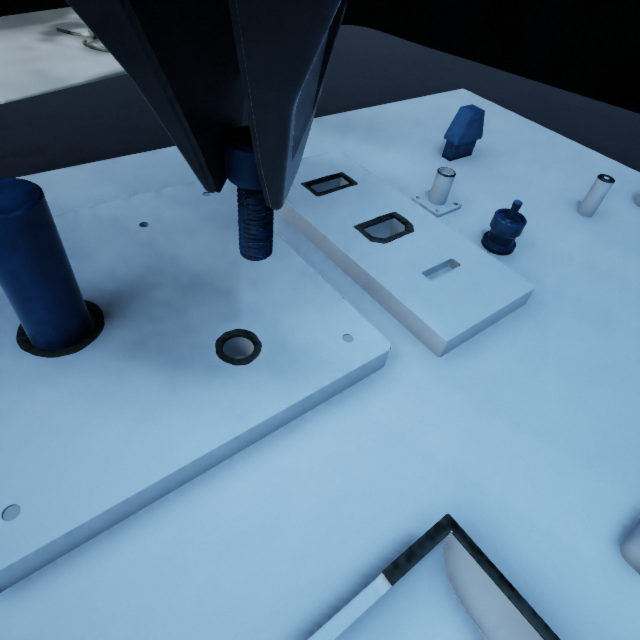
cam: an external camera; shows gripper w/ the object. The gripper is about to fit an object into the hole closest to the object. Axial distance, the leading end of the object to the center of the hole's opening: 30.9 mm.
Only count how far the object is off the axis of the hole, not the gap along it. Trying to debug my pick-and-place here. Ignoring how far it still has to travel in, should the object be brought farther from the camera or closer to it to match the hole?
Closer
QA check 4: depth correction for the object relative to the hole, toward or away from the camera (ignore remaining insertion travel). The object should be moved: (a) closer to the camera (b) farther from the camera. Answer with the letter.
a
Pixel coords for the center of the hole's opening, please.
(238, 346)
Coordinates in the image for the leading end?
(256, 250)
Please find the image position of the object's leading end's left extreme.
(239, 250)
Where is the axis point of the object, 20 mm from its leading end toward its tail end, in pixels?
(255, 175)
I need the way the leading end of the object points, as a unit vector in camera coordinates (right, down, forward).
[-0.10, 0.68, 0.73]
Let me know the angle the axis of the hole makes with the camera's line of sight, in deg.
40°
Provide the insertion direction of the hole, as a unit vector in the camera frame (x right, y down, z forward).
[-0.11, 0.69, 0.72]
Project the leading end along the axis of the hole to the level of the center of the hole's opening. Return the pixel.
(255, 334)
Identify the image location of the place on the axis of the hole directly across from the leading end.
(235, 261)
